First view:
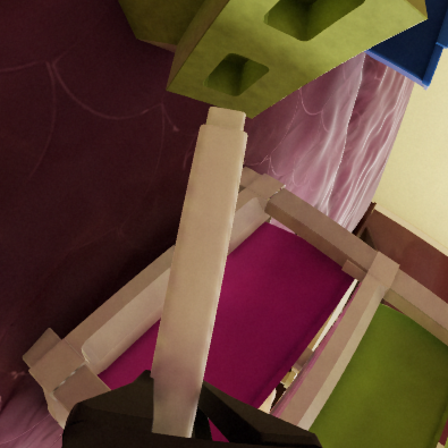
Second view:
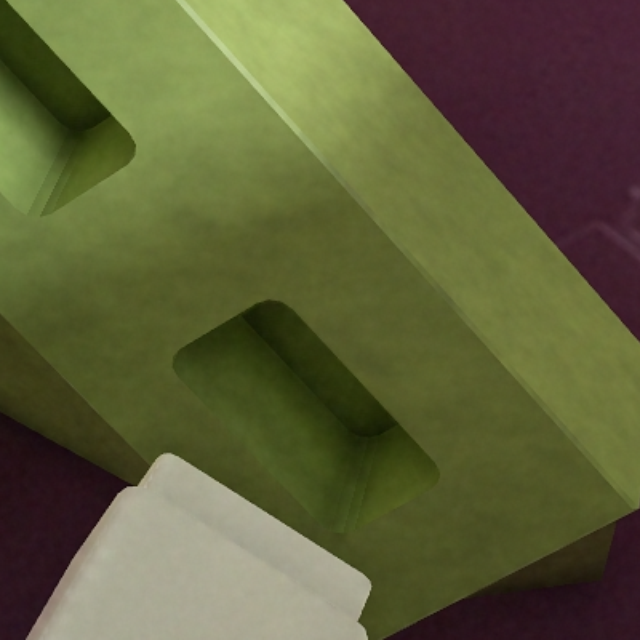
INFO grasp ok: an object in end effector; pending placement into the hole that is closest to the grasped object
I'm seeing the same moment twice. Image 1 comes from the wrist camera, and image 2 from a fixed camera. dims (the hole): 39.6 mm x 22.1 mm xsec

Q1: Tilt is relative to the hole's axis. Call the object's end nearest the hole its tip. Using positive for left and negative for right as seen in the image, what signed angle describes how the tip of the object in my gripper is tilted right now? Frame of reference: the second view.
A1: -5.9°
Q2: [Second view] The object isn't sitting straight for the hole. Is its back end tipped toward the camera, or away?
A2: Toward
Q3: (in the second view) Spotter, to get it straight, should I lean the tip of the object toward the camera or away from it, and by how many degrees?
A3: Toward the camera, 1.6°
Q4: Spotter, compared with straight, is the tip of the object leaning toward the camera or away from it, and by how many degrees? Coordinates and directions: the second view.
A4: Away from the camera, 1.6°
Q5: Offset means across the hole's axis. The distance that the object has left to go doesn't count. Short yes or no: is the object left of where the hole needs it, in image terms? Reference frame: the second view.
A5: Yes
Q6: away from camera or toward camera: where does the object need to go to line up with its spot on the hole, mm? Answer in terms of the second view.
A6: away from camera, 1.2 mm
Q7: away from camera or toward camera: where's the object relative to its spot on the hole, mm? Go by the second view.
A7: toward camera, 1.2 mm
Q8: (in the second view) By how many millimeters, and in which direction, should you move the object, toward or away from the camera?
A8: 1.2 mm away from the camera
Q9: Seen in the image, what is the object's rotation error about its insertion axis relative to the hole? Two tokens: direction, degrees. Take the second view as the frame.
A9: anticlockwise 21.2
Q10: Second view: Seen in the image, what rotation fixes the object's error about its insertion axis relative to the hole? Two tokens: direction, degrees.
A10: clockwise 21.2
